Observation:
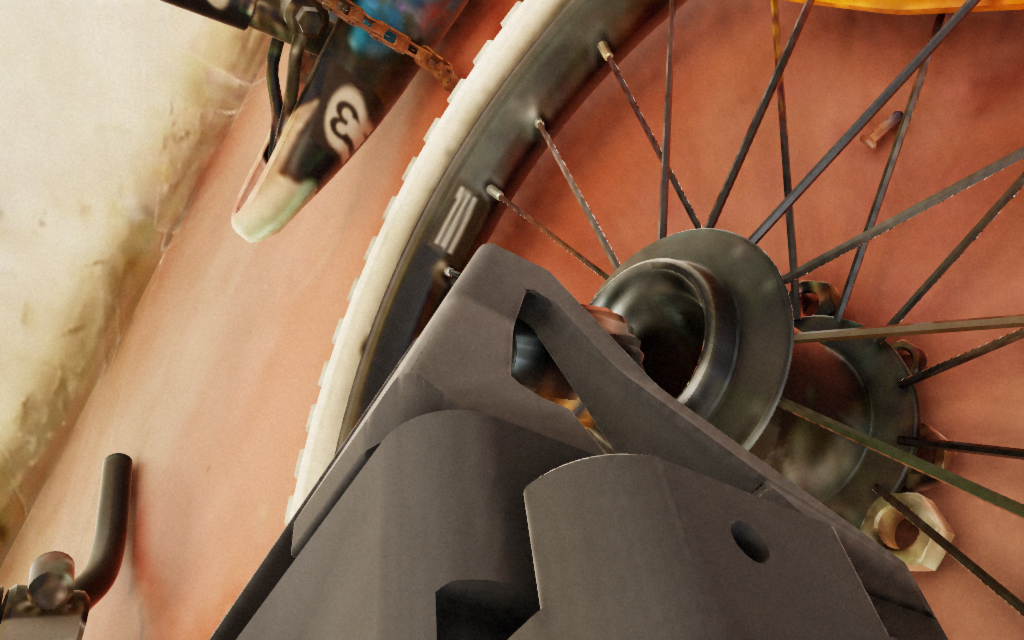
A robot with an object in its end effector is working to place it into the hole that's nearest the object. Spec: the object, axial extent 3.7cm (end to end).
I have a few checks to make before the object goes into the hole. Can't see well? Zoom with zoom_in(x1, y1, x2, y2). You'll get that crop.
zoom_in(380, 190, 810, 620)
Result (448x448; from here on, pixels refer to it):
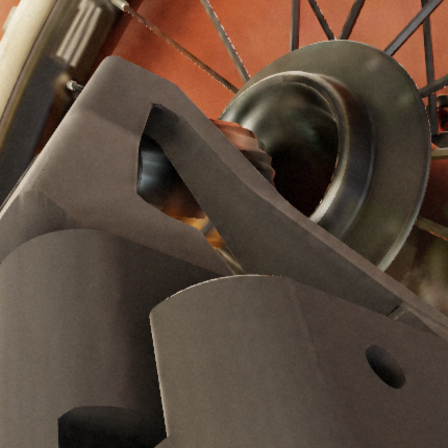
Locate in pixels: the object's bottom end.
[232, 186]
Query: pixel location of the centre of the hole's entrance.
[263, 161]
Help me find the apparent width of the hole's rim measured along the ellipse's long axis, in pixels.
178
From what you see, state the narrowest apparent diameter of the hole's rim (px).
123
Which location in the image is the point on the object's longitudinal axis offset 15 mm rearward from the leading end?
[174, 179]
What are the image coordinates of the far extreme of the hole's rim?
[211, 138]
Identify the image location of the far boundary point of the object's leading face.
[192, 168]
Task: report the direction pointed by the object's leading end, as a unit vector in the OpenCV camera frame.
[0.75, 0.12, 0.65]
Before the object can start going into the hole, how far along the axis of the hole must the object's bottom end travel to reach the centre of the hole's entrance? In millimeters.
4.1 mm
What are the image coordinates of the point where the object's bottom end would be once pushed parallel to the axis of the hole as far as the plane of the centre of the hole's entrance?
[246, 193]
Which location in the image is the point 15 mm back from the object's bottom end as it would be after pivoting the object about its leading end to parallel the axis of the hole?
[174, 159]
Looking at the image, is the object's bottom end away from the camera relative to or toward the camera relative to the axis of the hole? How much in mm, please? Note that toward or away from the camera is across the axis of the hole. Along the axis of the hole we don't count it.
0.3 mm away
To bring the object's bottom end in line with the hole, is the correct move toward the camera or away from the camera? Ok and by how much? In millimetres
0.3 mm toward
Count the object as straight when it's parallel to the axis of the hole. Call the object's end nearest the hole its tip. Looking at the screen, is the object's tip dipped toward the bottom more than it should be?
No
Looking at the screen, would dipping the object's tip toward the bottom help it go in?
Yes
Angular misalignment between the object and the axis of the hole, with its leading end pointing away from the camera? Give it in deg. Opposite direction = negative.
7
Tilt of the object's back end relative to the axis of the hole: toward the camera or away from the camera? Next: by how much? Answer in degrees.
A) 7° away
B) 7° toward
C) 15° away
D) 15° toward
B
